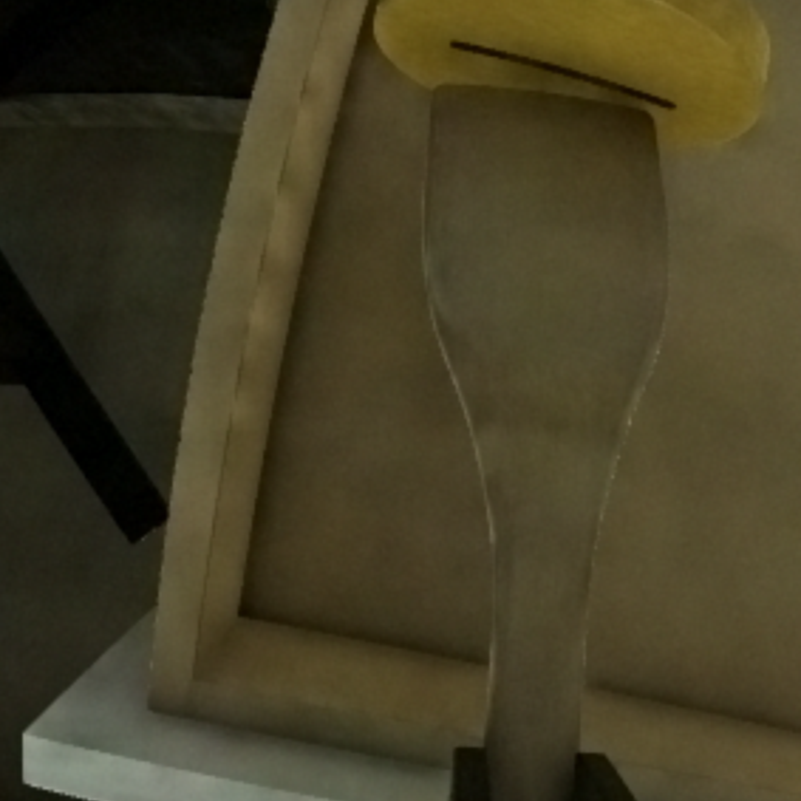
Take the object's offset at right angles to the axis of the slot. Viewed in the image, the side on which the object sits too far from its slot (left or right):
Left
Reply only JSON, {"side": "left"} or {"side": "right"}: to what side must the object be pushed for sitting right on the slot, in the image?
{"side": "right"}
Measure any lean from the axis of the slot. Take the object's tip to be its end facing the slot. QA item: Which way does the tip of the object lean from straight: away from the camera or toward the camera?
The tip leans 16.8° away from the camera.
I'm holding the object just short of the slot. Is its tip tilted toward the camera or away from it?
Away from the camera.
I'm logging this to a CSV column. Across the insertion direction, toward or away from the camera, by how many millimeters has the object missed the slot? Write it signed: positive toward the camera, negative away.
-4
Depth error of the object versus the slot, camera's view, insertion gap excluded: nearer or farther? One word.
farther
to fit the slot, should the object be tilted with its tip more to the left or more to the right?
right
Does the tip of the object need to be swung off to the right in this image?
Yes.
